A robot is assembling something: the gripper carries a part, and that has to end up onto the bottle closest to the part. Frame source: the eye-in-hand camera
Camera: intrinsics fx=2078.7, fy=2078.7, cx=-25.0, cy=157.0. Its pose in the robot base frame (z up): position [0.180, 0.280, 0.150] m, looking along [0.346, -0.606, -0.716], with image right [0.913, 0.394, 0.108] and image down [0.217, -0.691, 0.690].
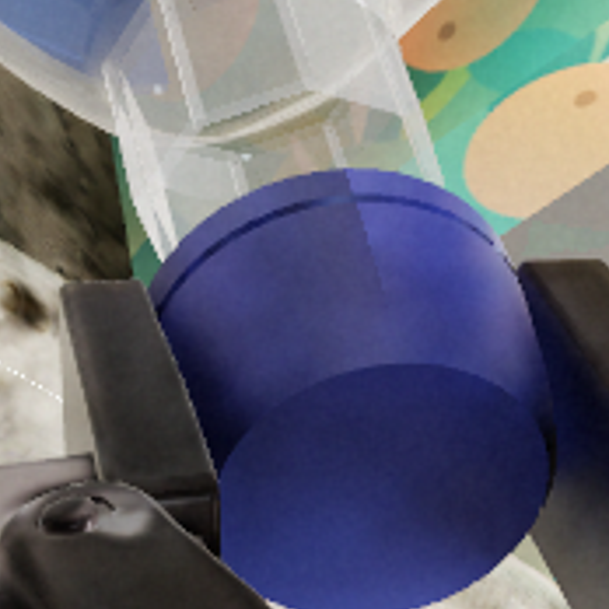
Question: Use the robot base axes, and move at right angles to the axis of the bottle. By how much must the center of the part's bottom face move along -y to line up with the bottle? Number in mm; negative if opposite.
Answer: -6.7

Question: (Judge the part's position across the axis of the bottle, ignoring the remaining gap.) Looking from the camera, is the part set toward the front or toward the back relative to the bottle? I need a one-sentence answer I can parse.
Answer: It is set toward the back.

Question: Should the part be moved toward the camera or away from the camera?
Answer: toward the camera

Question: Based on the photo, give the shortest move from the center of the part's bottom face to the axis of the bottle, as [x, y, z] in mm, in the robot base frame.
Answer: [-5.3, 6.7, 0.0]

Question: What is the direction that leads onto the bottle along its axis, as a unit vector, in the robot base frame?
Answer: [0.00, 0.00, -1.00]

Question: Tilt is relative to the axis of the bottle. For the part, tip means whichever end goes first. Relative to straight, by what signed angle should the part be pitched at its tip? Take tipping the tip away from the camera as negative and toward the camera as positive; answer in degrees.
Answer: +12°

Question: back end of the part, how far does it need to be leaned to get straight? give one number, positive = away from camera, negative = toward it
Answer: +12°

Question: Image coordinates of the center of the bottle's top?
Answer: (289, 194)

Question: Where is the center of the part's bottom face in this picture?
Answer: (323, 322)

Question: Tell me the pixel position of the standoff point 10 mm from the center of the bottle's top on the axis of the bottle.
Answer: (316, 283)

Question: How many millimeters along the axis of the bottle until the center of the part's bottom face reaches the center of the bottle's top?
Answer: 7.0 mm

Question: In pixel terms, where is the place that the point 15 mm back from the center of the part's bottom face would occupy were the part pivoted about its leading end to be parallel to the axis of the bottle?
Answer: (367, 466)

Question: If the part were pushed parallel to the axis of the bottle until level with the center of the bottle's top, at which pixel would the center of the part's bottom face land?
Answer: (304, 261)

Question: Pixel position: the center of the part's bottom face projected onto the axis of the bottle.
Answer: (308, 255)
